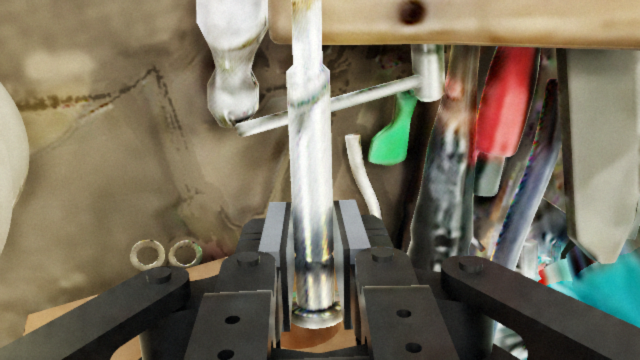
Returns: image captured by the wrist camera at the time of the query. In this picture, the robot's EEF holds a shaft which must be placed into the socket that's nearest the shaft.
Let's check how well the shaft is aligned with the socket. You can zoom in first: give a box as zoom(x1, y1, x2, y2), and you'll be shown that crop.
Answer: zoom(140, 40, 460, 360)
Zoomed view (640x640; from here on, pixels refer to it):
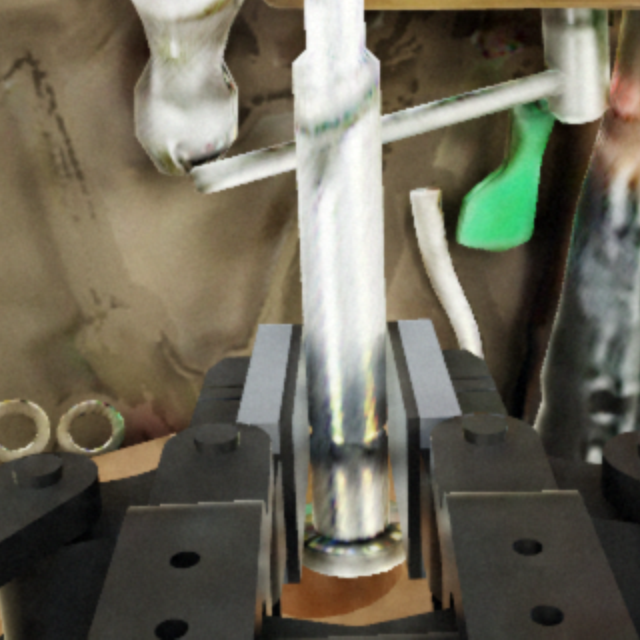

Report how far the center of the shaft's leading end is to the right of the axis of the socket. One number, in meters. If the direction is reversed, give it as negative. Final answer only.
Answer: 0.004

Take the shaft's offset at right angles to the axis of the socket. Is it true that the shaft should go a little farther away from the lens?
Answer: No

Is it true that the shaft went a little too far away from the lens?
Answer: Yes

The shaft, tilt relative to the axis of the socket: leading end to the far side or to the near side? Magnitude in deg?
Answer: Near side, 2°

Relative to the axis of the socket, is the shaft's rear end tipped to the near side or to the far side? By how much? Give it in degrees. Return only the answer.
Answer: Far side, 2°

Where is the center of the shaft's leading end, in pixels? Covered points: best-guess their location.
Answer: [352, 547]

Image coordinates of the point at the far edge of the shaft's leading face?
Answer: [346, 516]

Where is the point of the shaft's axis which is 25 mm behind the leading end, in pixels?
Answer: [347, 400]

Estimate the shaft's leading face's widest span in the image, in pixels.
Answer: 122 px

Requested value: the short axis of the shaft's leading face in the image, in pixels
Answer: 66 px

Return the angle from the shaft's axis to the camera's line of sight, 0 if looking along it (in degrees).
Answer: 59°

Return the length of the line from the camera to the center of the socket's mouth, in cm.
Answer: 16.6 cm

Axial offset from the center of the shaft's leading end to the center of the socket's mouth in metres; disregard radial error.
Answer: 0.001 m

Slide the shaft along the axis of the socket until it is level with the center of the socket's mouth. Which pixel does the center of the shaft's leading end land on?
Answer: [353, 555]
